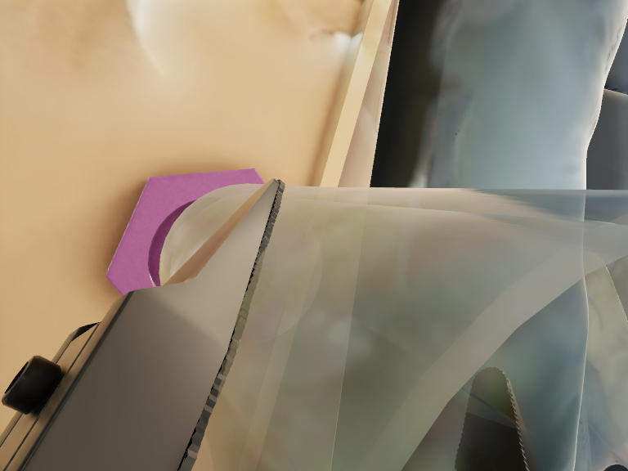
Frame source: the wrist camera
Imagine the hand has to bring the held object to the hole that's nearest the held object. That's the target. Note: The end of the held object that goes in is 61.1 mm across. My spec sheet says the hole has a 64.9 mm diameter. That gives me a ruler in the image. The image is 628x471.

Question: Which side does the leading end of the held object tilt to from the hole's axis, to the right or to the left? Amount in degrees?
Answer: 1° left
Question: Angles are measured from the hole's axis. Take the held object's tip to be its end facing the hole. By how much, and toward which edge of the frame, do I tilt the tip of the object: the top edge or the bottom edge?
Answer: 3° toward the bottom edge
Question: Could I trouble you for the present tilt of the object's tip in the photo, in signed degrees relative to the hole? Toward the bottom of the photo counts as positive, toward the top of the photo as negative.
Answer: -3°
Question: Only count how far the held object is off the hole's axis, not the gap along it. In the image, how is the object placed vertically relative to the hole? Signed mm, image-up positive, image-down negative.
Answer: +8.4 mm
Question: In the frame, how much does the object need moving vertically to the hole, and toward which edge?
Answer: 8.4 mm, toward the bottom edge
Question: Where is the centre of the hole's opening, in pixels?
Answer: (215, 260)
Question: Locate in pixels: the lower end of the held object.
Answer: (246, 267)
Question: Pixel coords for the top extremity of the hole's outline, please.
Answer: (213, 196)
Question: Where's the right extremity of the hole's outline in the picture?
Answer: (276, 257)
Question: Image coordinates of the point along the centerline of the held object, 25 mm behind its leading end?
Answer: (266, 284)
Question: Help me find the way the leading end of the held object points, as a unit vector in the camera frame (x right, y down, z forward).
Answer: [-0.37, -0.14, 0.92]
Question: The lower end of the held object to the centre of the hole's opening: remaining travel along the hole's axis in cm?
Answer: Unclear when looking along the axis: roughly 5.80 to 8.30 cm. A look from the side would settle it.
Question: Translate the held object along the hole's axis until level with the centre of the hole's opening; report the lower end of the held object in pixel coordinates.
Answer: (213, 244)
